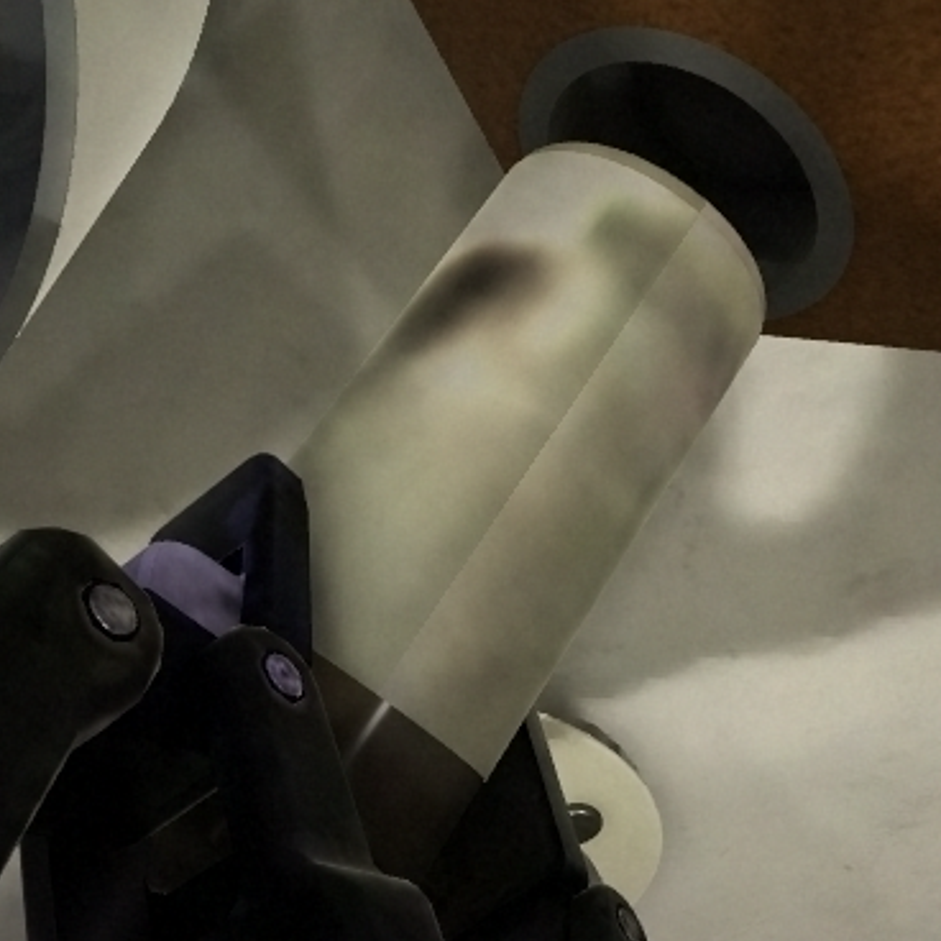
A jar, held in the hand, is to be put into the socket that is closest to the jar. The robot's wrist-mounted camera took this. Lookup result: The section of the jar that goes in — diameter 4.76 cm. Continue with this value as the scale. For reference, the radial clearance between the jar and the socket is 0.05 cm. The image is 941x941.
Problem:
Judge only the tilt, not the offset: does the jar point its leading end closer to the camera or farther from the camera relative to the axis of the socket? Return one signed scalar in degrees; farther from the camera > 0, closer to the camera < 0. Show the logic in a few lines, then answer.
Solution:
If it were straight, the jar would be seen about 53° from end-on
It's seen about 59° from end-on
Its rear end leans 59 - 53 = 6° farther from the camera, so its leading end points closer to the camera
So: -6

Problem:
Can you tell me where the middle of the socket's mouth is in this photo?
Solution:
[675, 191]

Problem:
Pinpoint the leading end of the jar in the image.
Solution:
[638, 249]

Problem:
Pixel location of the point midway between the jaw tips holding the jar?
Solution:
[358, 604]

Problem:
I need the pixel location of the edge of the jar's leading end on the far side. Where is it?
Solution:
[600, 305]

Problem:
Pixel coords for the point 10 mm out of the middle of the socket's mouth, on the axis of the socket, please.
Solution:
[647, 231]

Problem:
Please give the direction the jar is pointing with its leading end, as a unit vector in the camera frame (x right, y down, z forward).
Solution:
[0.54, -0.78, 0.32]

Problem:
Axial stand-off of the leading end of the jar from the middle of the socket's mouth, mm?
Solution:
13.7 mm

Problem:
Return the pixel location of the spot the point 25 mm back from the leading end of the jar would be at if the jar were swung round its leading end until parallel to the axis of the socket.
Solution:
[560, 362]

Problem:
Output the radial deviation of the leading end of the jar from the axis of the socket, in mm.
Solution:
0.5
